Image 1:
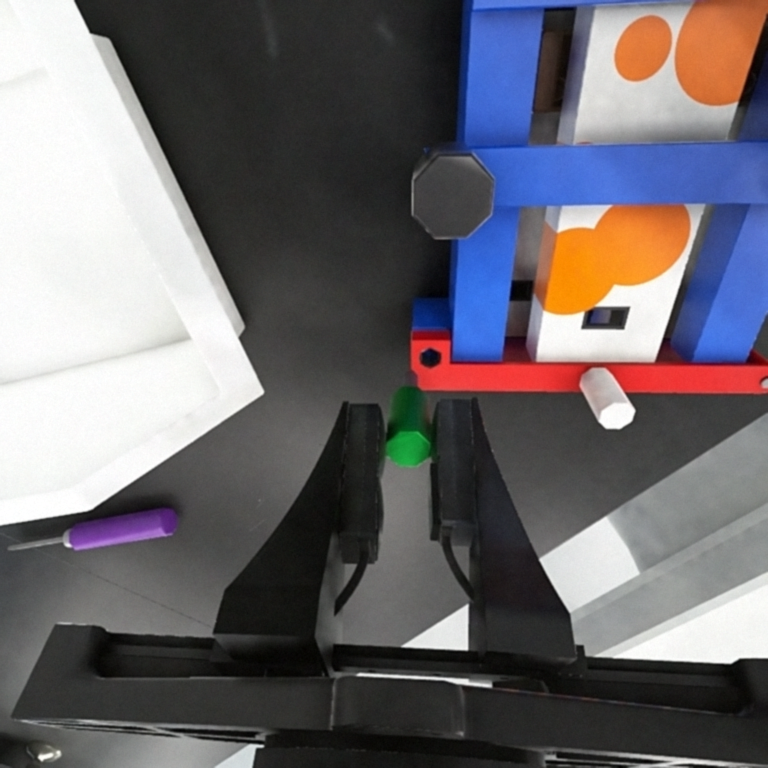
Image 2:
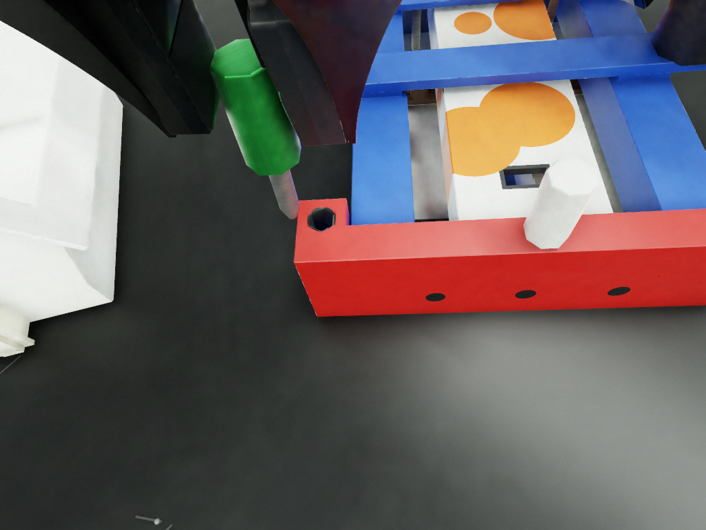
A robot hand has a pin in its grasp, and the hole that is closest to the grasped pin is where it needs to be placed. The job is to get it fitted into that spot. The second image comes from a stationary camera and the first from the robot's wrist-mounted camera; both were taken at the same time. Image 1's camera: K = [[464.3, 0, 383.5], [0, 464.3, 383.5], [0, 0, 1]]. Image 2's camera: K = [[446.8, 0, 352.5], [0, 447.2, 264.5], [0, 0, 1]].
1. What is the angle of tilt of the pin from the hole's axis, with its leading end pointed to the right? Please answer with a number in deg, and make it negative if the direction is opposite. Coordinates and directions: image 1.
-0.5
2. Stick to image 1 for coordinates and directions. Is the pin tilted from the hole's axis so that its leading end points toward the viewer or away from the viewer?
away
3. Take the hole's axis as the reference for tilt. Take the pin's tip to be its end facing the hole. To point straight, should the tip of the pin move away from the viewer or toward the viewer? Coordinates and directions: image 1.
toward
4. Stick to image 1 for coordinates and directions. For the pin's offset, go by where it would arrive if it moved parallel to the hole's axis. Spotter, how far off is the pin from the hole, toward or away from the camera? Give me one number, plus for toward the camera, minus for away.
-3.2 mm
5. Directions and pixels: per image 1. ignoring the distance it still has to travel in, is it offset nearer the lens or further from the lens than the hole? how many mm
further from the lens, 3.2 mm
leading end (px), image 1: [411, 372]
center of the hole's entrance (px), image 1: [430, 357]
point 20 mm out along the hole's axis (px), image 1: [430, 383]
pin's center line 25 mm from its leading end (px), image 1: [409, 403]
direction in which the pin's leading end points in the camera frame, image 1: [0.07, -0.48, 0.88]
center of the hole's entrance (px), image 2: [321, 218]
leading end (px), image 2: [292, 216]
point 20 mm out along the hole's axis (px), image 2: [310, 177]
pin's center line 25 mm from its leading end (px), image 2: [273, 155]
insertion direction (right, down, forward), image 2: [0.10, 0.49, 0.87]
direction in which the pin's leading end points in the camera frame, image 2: [0.09, 0.55, 0.83]
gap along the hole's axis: 6.5 mm
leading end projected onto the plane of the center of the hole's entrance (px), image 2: [297, 227]
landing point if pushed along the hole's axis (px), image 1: [411, 364]
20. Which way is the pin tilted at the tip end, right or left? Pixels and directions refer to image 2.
Left
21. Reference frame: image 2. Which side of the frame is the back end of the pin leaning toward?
Right
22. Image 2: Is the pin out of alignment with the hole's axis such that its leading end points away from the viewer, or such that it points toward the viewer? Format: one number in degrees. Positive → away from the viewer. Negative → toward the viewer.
-3.5
